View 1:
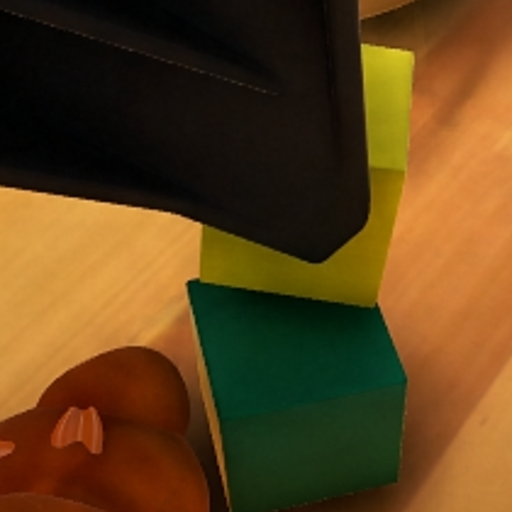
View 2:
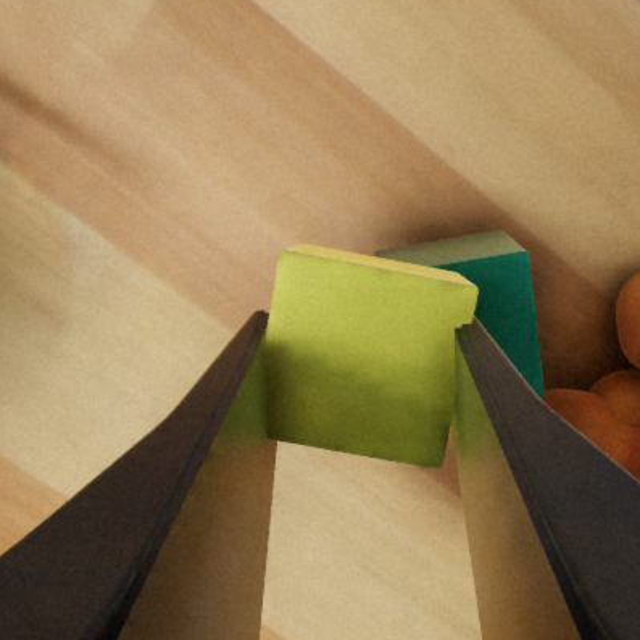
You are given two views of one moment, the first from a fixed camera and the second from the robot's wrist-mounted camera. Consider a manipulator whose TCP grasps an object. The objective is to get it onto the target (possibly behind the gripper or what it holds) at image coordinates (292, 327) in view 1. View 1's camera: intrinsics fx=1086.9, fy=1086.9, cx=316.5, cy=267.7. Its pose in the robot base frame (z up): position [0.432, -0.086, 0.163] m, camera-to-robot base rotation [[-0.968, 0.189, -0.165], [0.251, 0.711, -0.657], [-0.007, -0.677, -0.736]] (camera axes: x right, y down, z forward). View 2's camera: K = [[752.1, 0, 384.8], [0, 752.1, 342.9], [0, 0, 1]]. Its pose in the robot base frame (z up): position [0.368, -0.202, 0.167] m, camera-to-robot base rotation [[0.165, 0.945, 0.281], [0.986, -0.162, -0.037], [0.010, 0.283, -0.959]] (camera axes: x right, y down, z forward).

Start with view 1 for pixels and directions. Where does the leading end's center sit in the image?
(297, 232)
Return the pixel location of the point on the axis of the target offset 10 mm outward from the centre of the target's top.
(290, 285)
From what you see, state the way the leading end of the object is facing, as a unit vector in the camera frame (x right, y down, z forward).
[-0.11, 0.68, 0.72]
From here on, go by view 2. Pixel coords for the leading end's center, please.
(366, 333)
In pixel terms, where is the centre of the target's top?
(460, 339)
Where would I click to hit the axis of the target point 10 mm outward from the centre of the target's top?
(467, 355)
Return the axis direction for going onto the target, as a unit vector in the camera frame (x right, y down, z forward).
[-0.01, -0.28, 0.96]
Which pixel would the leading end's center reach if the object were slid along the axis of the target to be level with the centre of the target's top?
(366, 328)
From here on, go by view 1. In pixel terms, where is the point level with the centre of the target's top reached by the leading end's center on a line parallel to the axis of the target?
(297, 245)
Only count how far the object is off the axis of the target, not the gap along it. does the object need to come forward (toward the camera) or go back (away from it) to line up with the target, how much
forward, 18 mm
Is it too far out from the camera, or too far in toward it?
Too far out from the camera, 18 mm.
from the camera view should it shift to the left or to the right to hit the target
to the left
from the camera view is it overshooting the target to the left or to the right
to the right
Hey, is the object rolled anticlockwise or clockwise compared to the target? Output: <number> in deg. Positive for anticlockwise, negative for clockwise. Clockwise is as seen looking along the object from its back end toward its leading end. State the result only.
-20.2
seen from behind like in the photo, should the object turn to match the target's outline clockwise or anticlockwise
anticlockwise
